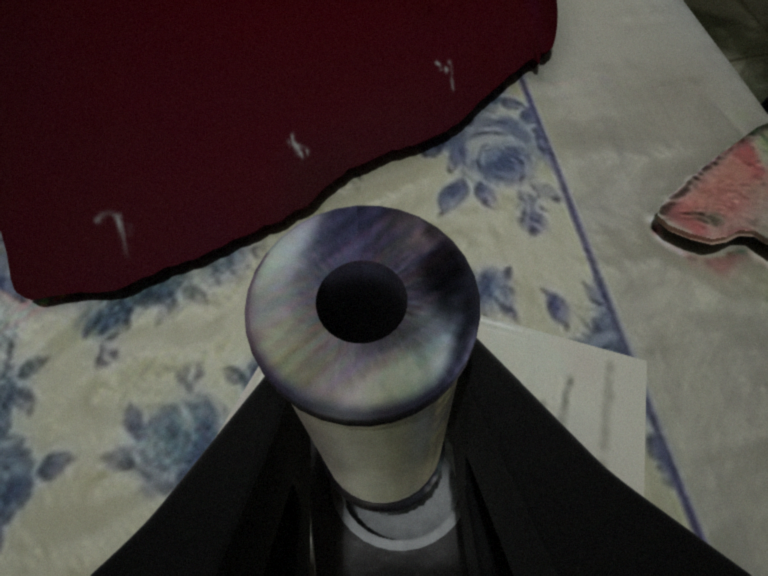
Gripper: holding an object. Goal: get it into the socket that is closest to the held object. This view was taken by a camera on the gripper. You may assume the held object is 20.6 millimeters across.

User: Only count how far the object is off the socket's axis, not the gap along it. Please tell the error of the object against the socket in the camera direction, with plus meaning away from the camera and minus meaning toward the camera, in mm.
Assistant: +2.6 mm
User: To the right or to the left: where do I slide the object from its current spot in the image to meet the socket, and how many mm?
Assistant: To the right, 2.3 mm
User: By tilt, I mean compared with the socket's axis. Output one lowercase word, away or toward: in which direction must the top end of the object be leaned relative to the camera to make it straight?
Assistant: away
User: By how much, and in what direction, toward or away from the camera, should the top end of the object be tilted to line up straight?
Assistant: 6° away from the camera
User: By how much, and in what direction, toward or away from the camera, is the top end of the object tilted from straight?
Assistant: 6° toward the camera
